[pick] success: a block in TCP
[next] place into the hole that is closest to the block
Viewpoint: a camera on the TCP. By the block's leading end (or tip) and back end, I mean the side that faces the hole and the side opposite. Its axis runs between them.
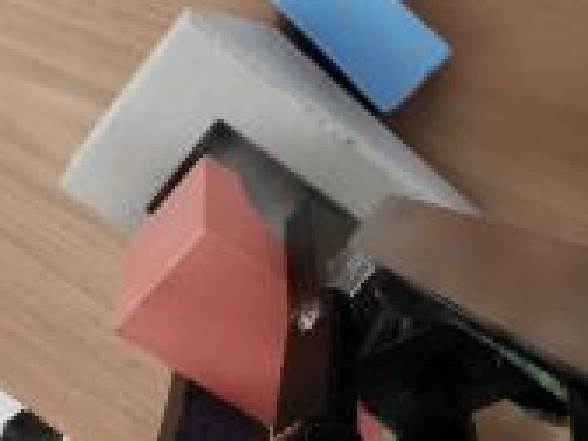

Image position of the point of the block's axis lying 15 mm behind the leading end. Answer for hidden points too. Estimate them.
(271, 306)
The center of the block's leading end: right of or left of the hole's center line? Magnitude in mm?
4.7 mm left
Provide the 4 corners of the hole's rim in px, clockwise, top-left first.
(218, 117), (399, 247), (327, 331), (144, 209)
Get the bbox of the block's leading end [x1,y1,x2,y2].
[129, 151, 394, 361]
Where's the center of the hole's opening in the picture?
(275, 229)
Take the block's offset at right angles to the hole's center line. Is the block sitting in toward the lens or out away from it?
out
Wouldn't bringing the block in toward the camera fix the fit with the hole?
Yes
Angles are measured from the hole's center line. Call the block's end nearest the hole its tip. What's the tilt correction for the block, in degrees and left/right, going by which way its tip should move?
4° left
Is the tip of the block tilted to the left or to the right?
The tip is tilted to the right.
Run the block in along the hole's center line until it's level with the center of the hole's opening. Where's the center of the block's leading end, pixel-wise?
(260, 245)
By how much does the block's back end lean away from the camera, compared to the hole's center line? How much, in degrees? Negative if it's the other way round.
+4
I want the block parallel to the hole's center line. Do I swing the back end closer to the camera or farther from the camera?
Closer
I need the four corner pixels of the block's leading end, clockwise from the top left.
(205, 151), (394, 285), (317, 361), (129, 239)
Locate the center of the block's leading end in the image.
(264, 262)
